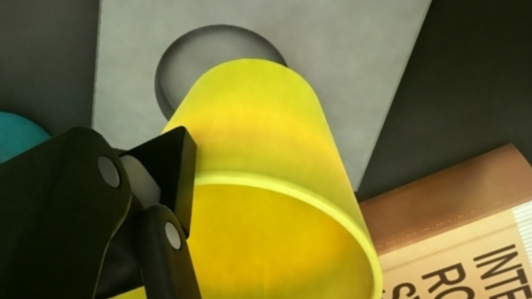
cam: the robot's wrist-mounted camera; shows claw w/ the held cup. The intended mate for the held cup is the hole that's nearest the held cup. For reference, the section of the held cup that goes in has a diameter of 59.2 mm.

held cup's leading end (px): [253, 118]
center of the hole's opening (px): [223, 90]
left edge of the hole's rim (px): [154, 85]
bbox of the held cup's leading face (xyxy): [185, 57, 321, 171]
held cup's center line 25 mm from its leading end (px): [248, 154]
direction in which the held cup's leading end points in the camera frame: [0.07, -0.56, 0.82]
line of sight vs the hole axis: 25°
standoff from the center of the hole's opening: 19.0 mm
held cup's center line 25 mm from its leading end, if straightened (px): [252, 150]
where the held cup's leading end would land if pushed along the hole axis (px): [253, 97]

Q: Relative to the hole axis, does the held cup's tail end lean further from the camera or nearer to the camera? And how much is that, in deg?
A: 4° further

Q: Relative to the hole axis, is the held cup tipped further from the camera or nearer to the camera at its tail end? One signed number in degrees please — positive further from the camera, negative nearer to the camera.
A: +4

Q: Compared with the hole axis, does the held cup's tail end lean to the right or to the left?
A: left

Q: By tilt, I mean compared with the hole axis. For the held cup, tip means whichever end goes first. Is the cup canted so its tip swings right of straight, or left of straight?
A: Right

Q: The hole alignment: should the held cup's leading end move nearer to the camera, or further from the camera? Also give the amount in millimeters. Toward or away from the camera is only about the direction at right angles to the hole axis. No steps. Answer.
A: 2.6 mm nearer

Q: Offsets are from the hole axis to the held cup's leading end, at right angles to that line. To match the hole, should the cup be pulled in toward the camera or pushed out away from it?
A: Pulled in

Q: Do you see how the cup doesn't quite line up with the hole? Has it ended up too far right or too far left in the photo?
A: It's ended up too far right.

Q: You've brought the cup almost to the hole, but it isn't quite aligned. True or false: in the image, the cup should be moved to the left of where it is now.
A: True
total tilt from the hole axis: 6°
